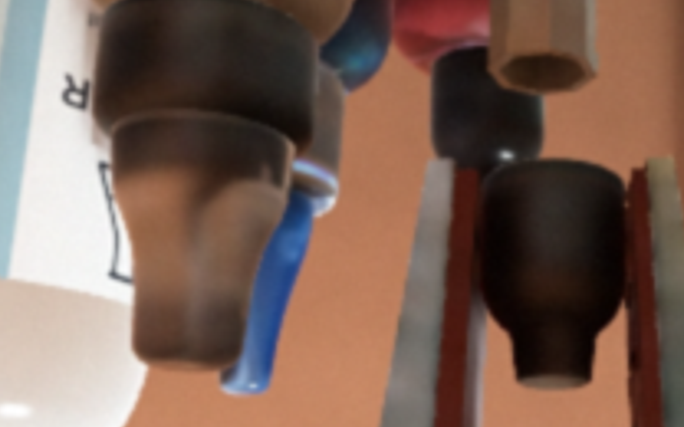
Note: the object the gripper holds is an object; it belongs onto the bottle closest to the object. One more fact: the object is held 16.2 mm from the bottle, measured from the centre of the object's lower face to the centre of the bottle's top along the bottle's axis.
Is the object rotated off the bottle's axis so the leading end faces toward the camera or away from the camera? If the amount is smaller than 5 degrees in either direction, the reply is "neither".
neither
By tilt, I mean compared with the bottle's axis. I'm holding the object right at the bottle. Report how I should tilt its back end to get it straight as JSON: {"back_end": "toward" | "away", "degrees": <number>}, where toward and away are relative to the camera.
{"back_end": "away", "degrees": 3}
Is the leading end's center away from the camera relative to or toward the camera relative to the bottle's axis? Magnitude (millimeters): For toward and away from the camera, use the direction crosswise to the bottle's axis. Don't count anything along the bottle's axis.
1.1 mm away
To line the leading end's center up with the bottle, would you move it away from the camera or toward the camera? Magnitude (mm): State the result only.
1.1 mm toward
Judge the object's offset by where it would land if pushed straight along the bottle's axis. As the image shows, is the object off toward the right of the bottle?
Yes
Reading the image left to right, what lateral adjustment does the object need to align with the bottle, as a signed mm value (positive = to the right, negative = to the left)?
-1.5 mm
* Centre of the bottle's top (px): (543,72)
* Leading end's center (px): (553,185)
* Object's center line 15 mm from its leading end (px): (553,292)
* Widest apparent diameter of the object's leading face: 144 px
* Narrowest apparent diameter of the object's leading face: 55 px
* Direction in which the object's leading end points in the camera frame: [-0.02, -0.94, 0.33]
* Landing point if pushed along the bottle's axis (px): (553,76)
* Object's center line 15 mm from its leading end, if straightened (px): (554,293)
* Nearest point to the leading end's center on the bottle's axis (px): (542,183)
